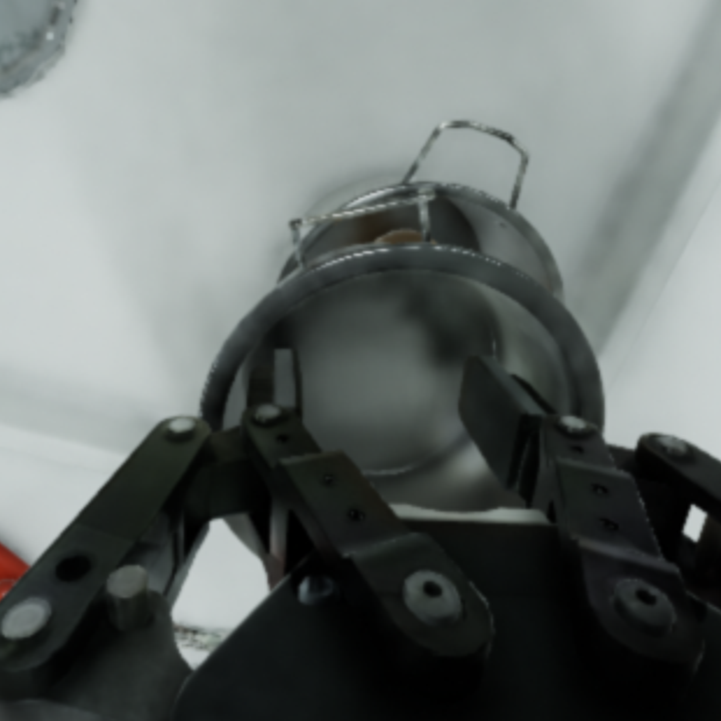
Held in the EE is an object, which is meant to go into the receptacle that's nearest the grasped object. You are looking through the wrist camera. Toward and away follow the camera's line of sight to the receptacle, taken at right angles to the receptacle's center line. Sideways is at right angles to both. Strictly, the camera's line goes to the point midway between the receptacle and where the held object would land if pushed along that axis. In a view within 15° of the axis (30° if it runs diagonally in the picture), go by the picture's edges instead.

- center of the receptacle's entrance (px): [415, 333]
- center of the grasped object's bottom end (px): [370, 368]
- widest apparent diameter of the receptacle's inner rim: 279 px
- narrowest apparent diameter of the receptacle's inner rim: 253 px
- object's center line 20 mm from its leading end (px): [381, 397]
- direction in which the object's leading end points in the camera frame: [0.01, -0.30, 0.95]
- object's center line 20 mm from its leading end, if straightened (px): [381, 397]
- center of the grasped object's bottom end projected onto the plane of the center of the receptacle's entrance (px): [370, 366]
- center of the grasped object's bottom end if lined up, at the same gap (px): [417, 334]
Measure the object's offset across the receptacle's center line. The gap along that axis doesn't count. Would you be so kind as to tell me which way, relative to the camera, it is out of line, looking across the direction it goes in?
Away from the camera
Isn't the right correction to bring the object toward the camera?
Yes
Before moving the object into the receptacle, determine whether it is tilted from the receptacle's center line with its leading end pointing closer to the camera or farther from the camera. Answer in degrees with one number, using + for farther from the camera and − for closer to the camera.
0
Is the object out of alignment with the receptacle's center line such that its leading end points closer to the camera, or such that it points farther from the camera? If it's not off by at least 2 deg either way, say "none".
none
